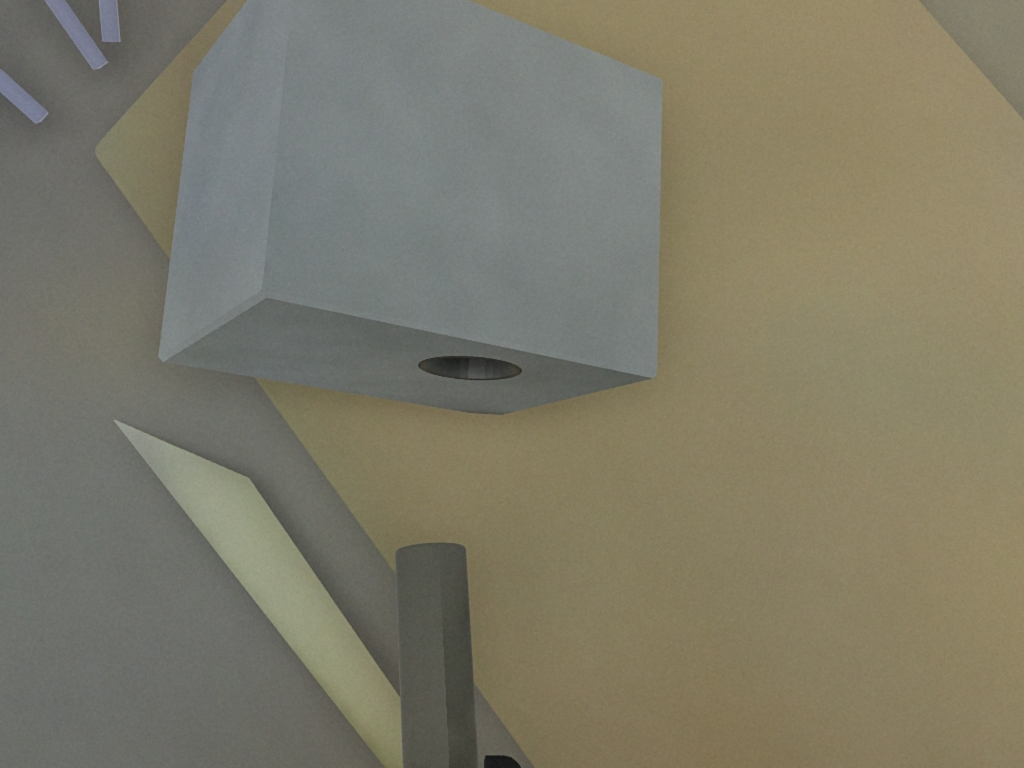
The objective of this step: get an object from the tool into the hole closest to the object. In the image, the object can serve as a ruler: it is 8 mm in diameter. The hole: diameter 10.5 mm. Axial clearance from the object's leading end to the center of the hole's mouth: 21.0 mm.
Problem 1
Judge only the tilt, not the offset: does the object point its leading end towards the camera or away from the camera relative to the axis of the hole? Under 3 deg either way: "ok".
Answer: Away

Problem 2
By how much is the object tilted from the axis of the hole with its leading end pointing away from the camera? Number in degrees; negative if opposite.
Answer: 7

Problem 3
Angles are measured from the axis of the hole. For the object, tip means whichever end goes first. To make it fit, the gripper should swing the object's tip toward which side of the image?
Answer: Right

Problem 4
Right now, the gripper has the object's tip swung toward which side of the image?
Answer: Left
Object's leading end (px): [430, 548]
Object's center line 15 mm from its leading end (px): [437, 686]
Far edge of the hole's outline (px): [468, 378]
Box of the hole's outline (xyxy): [425, 357, 515, 378]
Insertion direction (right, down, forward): [0.05, -0.98, 0.21]
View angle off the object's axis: 80 deg
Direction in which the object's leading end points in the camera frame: [-0.07, -0.95, 0.32]
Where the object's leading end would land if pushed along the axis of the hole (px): [441, 367]
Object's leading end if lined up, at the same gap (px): [459, 549]
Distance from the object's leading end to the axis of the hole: 3.3 mm
